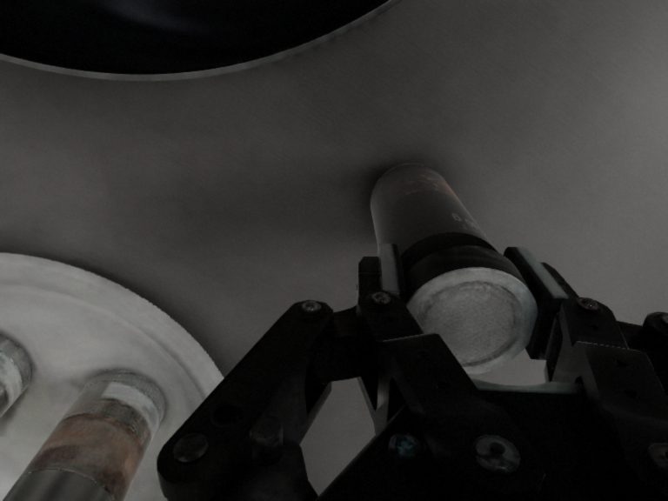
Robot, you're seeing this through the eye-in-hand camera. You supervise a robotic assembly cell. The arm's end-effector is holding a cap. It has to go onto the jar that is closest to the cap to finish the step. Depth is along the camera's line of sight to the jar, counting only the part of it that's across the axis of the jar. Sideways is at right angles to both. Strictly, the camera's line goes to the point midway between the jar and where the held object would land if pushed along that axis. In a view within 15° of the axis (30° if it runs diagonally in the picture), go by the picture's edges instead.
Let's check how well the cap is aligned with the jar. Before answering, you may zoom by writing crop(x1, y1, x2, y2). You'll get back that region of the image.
crop(330, 180, 560, 410)
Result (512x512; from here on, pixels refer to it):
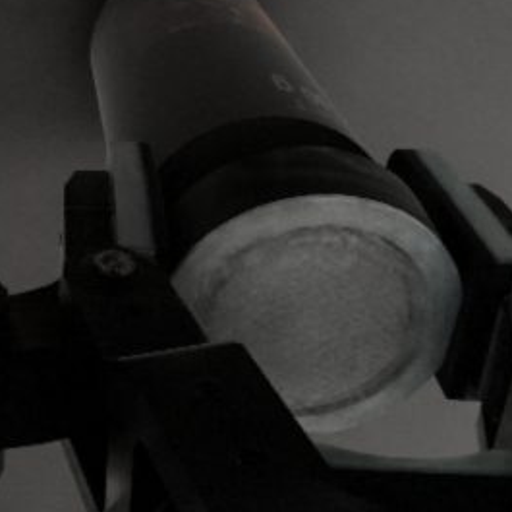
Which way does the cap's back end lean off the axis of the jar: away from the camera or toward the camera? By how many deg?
Away, 5 deg
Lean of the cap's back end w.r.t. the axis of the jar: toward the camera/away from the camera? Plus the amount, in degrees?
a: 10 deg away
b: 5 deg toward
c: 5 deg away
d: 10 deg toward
c
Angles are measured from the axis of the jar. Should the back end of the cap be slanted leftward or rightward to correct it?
It should be slanted rightward.
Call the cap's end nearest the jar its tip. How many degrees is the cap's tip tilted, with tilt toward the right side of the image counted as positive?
3°
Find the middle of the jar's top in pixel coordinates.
[260, 239]
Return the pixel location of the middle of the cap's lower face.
[287, 268]
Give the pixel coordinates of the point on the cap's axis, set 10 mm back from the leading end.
[302, 313]
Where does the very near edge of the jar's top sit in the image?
[211, 128]
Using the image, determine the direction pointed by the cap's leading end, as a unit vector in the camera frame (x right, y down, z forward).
[0.02, -0.50, 0.86]
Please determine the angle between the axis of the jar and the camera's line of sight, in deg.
32 deg
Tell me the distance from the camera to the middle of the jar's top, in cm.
16.1 cm
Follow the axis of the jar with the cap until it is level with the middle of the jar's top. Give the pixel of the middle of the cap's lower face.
[273, 238]
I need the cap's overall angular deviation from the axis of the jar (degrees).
5 deg
